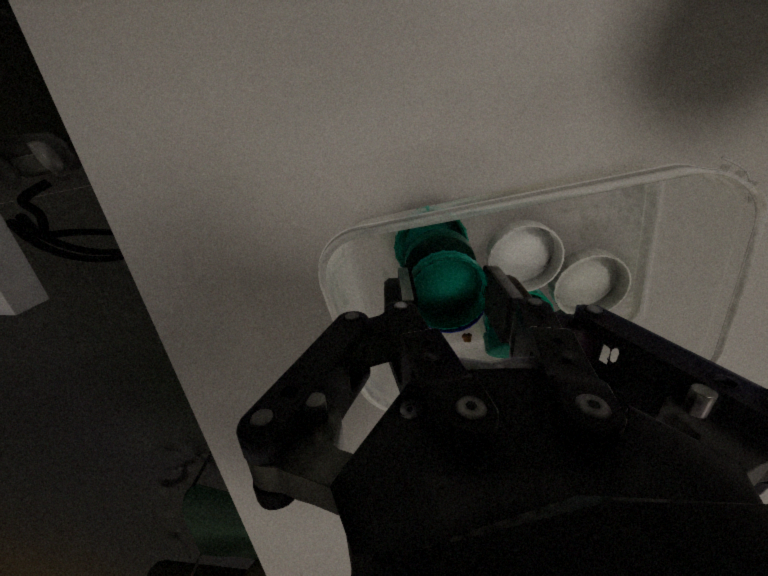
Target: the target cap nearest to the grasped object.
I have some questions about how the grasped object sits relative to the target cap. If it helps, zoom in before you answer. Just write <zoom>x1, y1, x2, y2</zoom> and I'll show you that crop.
<zoom>330, 200, 500, 370</zoom>
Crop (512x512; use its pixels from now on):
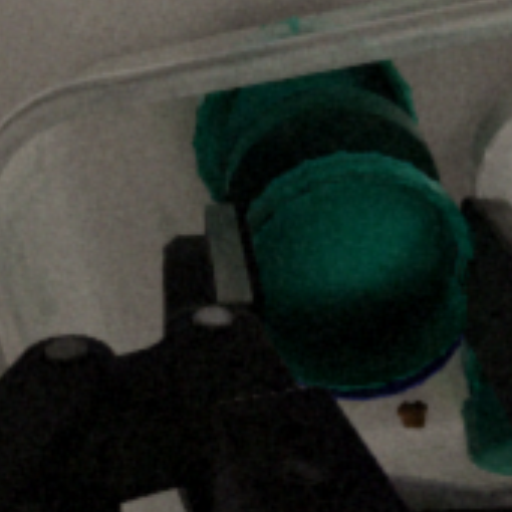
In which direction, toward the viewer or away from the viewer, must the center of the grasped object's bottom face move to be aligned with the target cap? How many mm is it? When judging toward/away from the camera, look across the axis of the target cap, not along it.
toward, 7 mm
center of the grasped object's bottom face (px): (345, 255)
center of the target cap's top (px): (332, 210)
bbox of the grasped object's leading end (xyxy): [232, 148, 460, 352]
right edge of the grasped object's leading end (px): (460, 231)
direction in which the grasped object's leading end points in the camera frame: [0.00, -0.45, 0.89]
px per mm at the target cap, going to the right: 5.8
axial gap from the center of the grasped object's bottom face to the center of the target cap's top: 4 mm
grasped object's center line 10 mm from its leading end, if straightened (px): (349, 283)
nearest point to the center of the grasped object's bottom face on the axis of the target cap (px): (334, 221)
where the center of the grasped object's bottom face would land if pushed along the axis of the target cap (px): (343, 244)
